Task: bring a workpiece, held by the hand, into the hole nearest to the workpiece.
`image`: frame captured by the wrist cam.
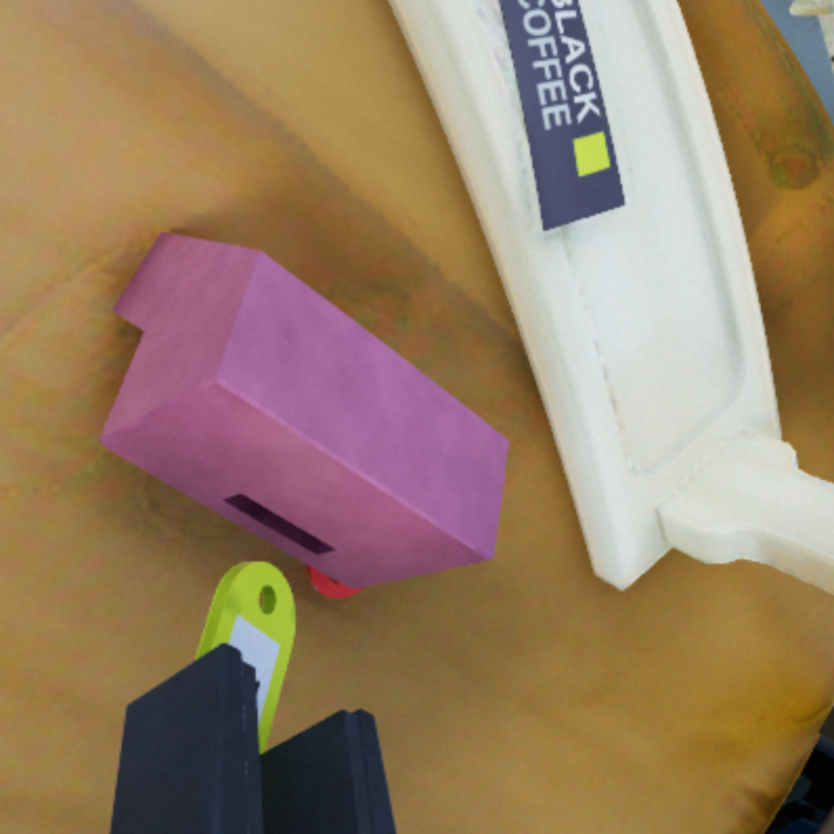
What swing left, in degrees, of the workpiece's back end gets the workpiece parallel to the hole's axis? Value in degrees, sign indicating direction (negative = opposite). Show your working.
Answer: Leading end at x=269, y=567
10 mm back along its center line: x=255, y=618
If it were straight, that would be at x=255, y=618
The difference has a component of 0.6 px right
At about 5.67 px/mm, that's 0.6 / 5.67 = 0.1 mm
Its back end leans asin(0.1 / 10) = 1° that way, so its leading end points left
Answer: 1
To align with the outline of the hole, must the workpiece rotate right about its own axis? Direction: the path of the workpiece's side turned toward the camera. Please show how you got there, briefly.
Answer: Across its leading end, its midline runs from x=263, y=568 to x=276, y=567
Matched to the hole, that would run from x=264, y=569 to x=274, y=566
So it's rolled about 17° right
Answer: No
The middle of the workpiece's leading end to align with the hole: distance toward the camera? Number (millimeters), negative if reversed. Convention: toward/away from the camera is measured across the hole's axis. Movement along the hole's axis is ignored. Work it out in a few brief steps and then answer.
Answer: Leading end at x=269, y=567, hole at x=280, y=525
Gap along the axis ≈ 9.9 mm
Pushed straight in, it lands at x=283, y=519
Its miss has a component of 6.3 px toward the camera
Scale that way ≈ 2.19 px/mm
Offset = 6.3 / 2.19 = 2.9 mm
Answer: -2.9
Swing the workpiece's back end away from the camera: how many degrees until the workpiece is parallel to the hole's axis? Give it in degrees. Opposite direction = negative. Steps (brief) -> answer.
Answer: Leading end at x=269, y=567
10 mm back along its center line: x=255, y=618
If it were straight, that would be at x=255, y=618
The difference has a component of 0.3 px toward the camera
At about 1.72 px/mm, that's 0.3 / 1.72 = 0.2 mm
Its back end leans asin(0.2 / 10) = 1° that way, so its leading end points away from the camera
Answer: 1
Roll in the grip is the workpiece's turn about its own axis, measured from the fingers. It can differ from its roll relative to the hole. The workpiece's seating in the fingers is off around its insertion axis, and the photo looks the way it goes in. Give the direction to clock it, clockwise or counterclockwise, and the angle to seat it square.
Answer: counterclockwise, 15°
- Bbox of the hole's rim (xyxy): [222, 493, 337, 555]
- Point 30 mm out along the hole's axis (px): x=237, y=674
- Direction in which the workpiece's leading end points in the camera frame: [0.27, -0.78, 0.57]
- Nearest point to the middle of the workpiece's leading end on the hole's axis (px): x=267, y=573
